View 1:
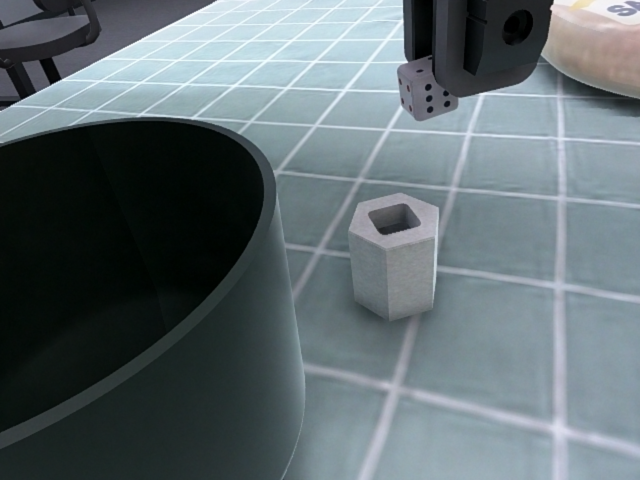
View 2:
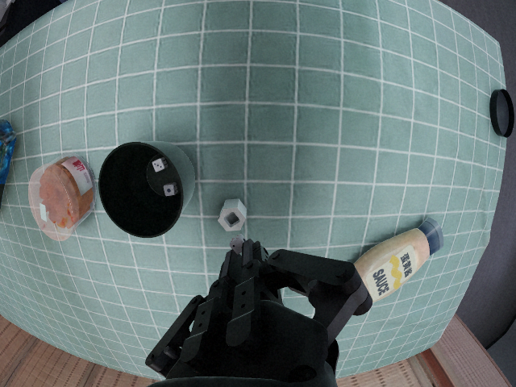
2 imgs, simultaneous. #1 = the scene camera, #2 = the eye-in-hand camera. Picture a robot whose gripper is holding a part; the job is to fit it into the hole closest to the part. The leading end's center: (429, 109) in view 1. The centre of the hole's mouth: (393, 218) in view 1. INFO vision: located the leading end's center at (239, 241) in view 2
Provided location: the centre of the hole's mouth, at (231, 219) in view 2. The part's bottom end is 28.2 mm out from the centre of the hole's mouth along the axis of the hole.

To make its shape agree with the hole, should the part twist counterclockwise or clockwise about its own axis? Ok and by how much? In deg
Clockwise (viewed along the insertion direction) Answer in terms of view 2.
1° counterclockwise
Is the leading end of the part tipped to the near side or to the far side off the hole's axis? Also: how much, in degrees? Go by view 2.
5° to the far side
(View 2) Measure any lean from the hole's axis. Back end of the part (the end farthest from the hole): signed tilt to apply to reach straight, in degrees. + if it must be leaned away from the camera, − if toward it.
5°
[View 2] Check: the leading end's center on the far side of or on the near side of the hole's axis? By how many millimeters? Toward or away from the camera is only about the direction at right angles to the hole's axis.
6.2 mm to the far side
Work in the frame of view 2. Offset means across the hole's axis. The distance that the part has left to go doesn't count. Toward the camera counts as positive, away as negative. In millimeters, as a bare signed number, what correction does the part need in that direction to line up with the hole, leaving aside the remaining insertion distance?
6.2
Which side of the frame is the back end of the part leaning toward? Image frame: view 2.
Left
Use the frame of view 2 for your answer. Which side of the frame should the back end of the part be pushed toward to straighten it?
Right
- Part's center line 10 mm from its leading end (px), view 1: (426, 70)
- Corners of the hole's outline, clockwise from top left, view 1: (365, 212), (405, 202), (423, 225), (380, 236)
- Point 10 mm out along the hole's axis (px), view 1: (393, 187)
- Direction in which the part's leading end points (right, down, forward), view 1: [0.22, 0.75, 0.62]
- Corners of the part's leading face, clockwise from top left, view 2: (230, 239), (241, 232), (249, 243), (238, 249)
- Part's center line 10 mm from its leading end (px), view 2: (238, 246)
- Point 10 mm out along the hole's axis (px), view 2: (230, 224)
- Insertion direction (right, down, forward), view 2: [-0.03, -0.27, 0.96]
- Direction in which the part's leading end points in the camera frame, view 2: [0.03, -0.19, 0.98]
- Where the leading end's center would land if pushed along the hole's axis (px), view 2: (240, 227)
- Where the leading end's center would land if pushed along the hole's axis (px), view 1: (427, 204)
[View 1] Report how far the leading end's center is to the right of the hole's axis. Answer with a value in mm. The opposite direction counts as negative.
9.1
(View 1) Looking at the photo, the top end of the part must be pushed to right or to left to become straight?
right
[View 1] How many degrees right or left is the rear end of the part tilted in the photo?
6° left.
